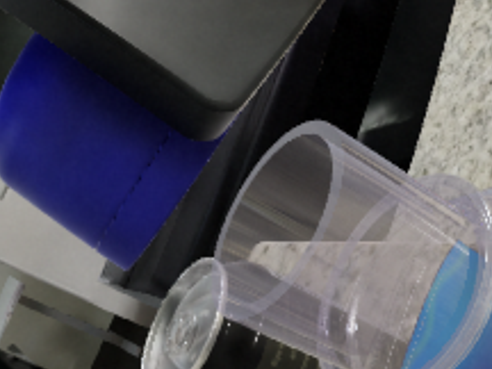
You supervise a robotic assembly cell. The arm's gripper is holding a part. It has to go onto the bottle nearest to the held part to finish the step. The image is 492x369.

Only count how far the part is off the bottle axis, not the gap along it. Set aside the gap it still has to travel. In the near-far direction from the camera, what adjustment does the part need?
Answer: Move it nearer the camera.
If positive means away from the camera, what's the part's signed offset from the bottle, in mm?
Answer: +1 mm
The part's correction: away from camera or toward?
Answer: Toward the camera.
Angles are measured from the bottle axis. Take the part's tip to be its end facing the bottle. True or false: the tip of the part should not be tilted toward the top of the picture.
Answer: False
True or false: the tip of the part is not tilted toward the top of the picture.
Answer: True
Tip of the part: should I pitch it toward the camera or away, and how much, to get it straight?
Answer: Away, 15.1°
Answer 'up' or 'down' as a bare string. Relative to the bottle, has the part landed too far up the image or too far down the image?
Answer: up
